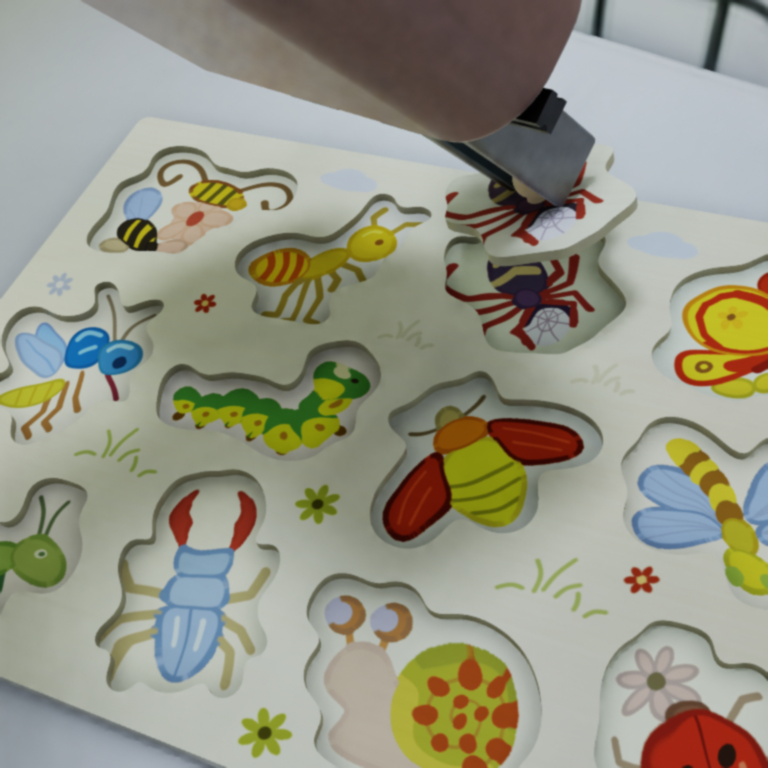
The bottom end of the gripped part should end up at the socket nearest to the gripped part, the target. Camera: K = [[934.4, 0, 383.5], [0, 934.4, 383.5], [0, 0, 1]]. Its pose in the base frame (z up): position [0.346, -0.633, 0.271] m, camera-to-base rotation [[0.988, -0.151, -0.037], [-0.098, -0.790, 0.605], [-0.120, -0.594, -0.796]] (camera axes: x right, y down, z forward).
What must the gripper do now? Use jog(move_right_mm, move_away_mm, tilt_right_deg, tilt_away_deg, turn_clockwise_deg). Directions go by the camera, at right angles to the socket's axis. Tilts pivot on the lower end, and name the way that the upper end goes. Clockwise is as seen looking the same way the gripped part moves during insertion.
jog(-1.0, -4.7, 12, -11, 0)
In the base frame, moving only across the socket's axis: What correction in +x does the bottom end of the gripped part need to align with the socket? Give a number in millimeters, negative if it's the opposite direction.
-1.9
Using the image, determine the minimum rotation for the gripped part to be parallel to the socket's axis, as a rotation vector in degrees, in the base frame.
[13, 9, 0]
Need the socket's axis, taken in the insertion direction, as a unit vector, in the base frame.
[0.00, 0.00, -1.00]
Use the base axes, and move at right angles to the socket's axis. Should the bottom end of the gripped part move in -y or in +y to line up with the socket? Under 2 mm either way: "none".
-y
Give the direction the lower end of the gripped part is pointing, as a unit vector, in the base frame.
[0.16, -0.22, -0.96]
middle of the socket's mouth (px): [531, 279]
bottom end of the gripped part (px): [535, 203]
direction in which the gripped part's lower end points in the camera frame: [0.29, 0.72, 0.63]
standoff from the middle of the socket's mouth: 29.6 mm
